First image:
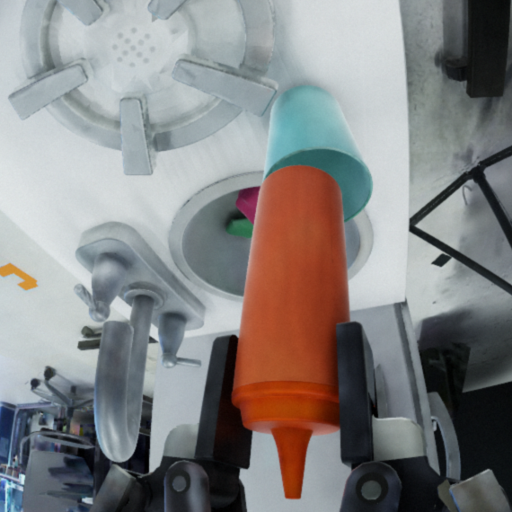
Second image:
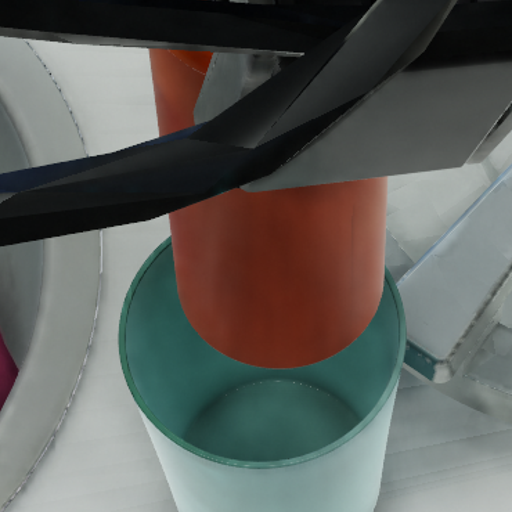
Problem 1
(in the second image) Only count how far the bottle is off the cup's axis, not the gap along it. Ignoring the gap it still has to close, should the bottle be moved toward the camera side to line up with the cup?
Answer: Yes
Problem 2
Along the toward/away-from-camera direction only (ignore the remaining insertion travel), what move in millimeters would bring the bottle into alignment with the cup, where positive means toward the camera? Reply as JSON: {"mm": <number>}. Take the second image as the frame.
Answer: {"mm": 7.0}
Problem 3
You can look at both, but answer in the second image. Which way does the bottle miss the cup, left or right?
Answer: right
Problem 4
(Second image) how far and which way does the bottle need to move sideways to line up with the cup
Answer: 3.7 mm left
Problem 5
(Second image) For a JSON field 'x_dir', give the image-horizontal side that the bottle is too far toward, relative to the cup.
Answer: right
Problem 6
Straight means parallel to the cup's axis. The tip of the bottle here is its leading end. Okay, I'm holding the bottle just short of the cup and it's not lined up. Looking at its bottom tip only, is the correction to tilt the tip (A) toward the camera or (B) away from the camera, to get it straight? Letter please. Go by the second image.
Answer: B
